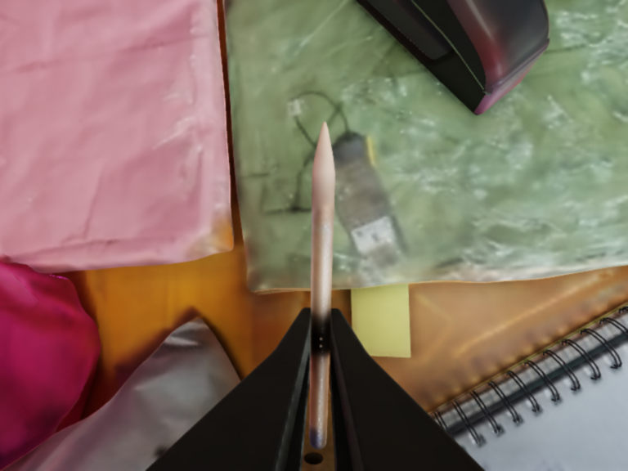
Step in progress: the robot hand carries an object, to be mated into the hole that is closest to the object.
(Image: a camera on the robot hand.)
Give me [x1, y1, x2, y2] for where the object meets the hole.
[240, 331, 380, 471]
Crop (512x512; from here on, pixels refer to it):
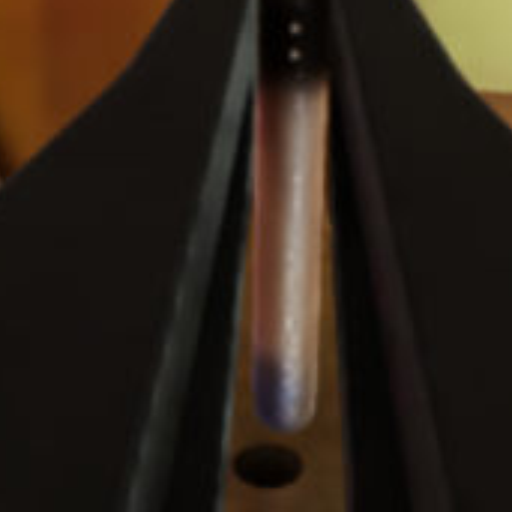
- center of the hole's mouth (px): x=268, y=465
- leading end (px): x=283, y=412
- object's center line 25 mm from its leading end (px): x=287, y=237
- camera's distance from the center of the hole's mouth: 15.3 cm
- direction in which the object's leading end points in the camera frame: [-0.01, 0.96, 0.29]
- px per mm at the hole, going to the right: 9.0
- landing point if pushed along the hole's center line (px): x=283, y=446

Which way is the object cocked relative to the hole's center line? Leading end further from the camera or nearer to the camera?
further

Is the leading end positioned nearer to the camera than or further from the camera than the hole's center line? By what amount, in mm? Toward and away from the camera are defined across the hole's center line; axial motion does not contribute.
3.5 mm further

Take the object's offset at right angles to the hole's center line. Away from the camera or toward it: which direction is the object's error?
Away from the camera.

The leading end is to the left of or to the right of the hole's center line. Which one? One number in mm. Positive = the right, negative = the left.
1.7
